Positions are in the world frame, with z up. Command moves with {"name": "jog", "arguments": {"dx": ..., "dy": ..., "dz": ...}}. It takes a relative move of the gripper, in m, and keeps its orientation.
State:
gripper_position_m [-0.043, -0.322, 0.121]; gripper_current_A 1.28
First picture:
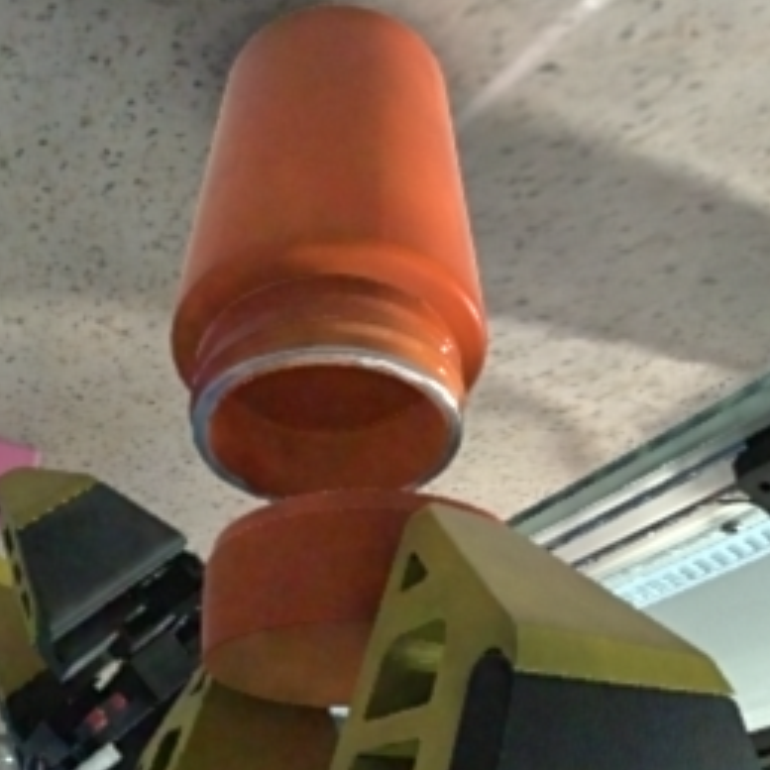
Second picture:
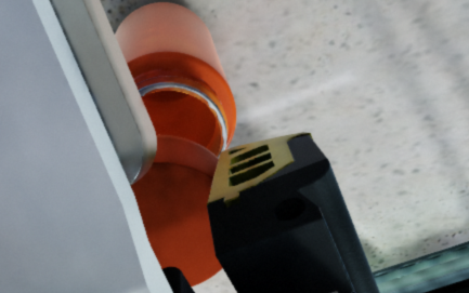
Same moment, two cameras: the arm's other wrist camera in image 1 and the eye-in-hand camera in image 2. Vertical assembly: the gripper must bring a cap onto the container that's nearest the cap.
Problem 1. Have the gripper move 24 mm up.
{"name": "jog", "arguments": {"dx": 0.000, "dy": 0.000, "dz": 0.024}}
